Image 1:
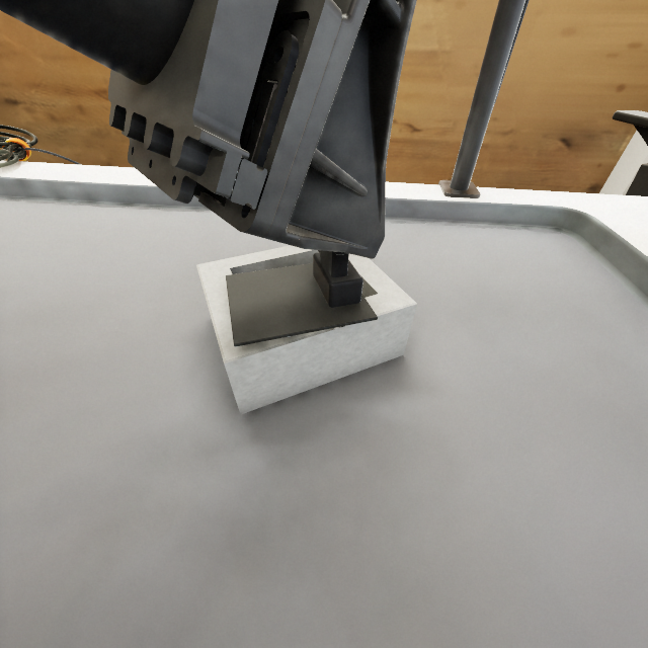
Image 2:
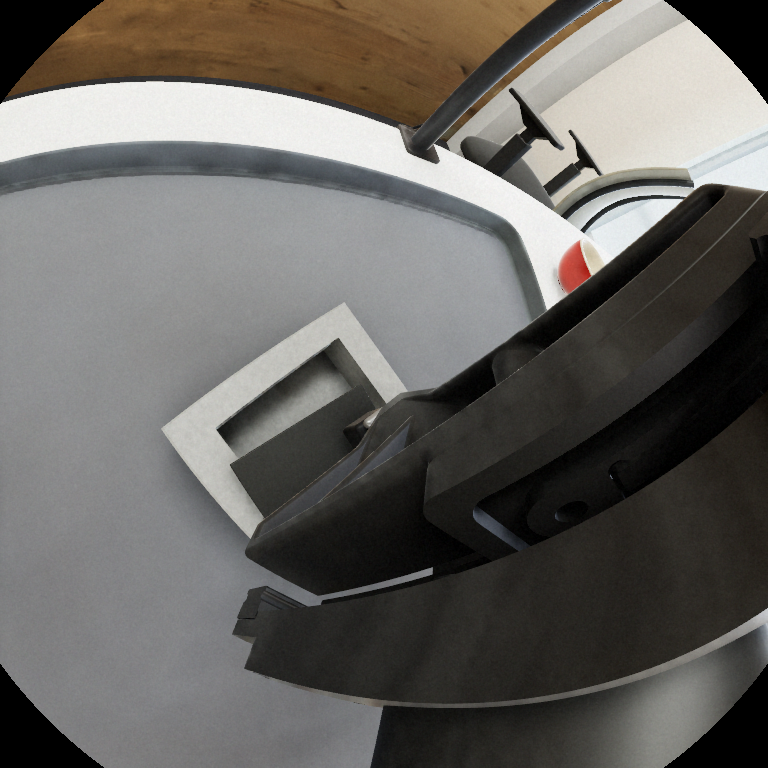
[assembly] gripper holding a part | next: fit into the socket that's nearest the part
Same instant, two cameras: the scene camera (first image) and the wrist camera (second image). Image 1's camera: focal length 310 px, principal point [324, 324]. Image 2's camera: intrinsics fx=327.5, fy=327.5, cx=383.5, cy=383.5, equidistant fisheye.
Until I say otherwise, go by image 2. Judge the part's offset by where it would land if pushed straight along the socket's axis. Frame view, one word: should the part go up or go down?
up

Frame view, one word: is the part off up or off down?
down

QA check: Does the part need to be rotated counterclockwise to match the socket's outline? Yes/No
Yes

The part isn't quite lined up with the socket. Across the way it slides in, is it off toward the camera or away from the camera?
away
